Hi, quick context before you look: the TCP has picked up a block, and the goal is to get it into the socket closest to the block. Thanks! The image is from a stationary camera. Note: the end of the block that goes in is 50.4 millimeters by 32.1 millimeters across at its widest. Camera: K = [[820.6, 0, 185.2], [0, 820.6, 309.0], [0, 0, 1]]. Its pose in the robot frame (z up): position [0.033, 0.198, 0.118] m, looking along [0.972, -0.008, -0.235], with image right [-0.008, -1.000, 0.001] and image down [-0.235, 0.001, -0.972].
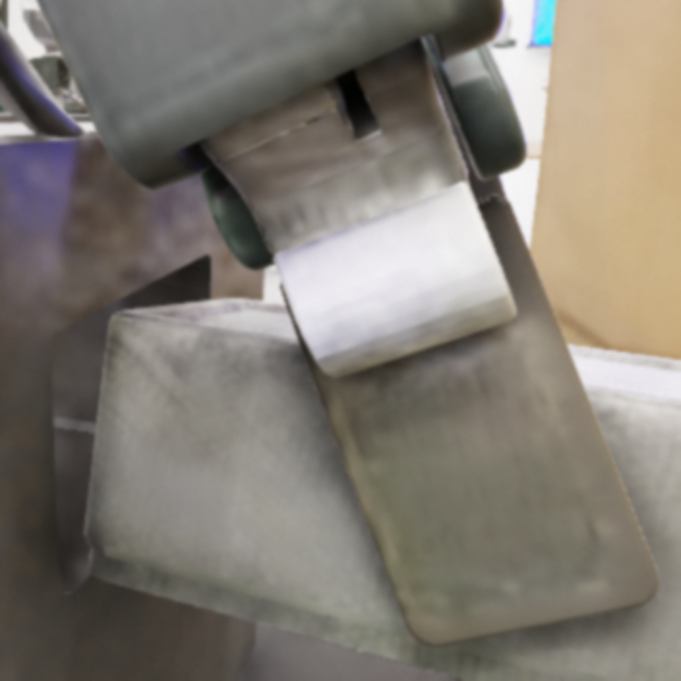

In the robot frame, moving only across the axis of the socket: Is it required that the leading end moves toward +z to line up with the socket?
yes
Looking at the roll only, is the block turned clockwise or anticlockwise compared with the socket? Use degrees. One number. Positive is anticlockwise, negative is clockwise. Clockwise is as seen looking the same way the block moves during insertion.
-11
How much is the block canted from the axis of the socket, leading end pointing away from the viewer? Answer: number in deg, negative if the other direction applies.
-1
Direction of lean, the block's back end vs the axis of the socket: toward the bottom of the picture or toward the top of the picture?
down
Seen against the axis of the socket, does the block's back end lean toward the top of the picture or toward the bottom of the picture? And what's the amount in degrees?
3° down
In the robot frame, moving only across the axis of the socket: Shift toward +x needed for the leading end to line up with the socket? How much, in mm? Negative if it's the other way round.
-2.0
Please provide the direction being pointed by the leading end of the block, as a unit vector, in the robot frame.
[0.36, 0.93, 0.06]
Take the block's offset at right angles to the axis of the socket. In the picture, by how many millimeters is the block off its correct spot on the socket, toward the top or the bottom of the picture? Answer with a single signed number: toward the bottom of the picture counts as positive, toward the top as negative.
+1.0 mm
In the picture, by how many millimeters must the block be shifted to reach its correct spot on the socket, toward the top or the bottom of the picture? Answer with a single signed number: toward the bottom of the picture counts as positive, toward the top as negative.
-1.0 mm
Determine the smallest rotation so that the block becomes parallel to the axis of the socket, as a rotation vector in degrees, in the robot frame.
[-3, 1, 0]
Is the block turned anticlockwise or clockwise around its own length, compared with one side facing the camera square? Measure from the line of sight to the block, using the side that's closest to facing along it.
anticlockwise
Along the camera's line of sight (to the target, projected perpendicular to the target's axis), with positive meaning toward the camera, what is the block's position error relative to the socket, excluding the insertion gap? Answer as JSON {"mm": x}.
{"mm": -2.7}
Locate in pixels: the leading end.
(163, 409)
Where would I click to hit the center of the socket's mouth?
(148, 399)
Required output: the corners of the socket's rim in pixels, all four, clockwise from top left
(49, 328), (210, 253), (209, 443), (60, 607)
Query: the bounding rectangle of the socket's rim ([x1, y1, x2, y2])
[49, 253, 210, 607]
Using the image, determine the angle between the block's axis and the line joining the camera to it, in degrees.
70
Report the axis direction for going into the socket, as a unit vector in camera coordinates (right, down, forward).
[-0.93, -0.09, 0.35]
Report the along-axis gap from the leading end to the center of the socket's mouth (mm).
1.4
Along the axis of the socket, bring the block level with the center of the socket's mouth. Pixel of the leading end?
(154, 407)
